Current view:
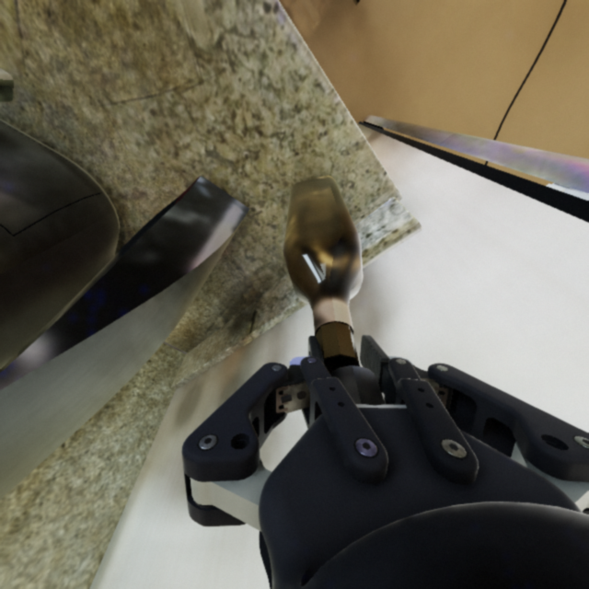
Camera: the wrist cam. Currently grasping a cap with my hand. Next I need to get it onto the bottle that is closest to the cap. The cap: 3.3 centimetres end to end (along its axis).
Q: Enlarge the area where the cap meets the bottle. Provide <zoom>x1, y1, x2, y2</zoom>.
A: <zoom>280, 330, 390, 440</zoom>
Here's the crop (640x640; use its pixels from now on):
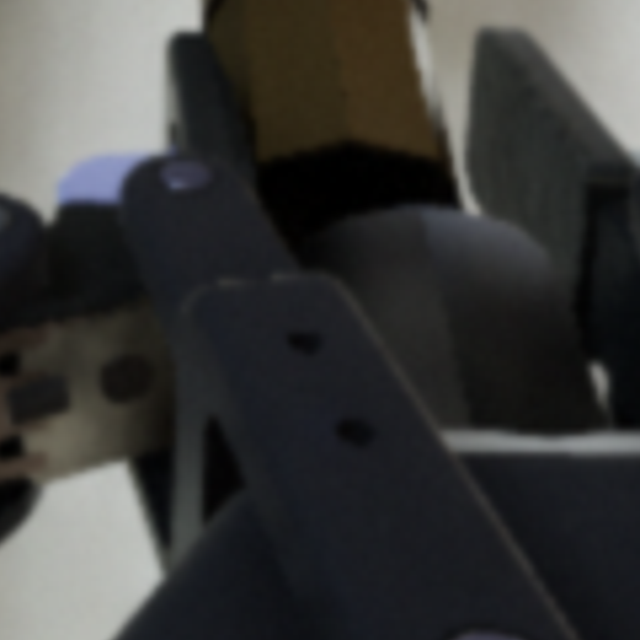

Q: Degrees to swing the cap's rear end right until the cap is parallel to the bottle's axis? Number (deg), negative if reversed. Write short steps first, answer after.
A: Leading end at (404, 296)
10 mm back along its center line: (423, 389)
If it were straight, that would be at (421, 394)
The difference has a component of 3.2 px right
At about 10.58 px/mm, that's 3.2 / 10.58 = 0.3 mm
Its rear end leans asin(0.3 / 10) = 2° that way, so its leading end points left
Answer: -2

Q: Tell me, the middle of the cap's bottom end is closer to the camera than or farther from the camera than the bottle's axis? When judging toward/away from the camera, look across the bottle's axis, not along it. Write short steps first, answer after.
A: Leading end at (404, 296), bottle at (341, 212)
Gap along the axis ≈ 8.1 mm
Pushed straight on, it lands at (392, 225)
Its miss has a component of 18.0 px farther from the camera
Scale that way ≈ 5.26 px/mm
Offset = 18.0 / 5.26 = 3.4 mm
Answer: farther

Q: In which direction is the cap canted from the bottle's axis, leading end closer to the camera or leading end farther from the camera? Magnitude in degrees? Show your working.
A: If it were straight, the cap would be seen about 61° from end-on
It's seen about 56° from end-on
Its rear end leans 61 - 56 = 5° closer to the camera, so its leading end points farther from the camera
Answer: 5° farther

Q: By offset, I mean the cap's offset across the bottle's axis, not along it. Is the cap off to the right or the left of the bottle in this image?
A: The right

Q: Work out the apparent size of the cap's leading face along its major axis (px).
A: 305

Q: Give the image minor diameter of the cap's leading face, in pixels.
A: 180

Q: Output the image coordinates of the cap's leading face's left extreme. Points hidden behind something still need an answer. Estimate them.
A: (254, 314)

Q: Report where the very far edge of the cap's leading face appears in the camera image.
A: (416, 381)
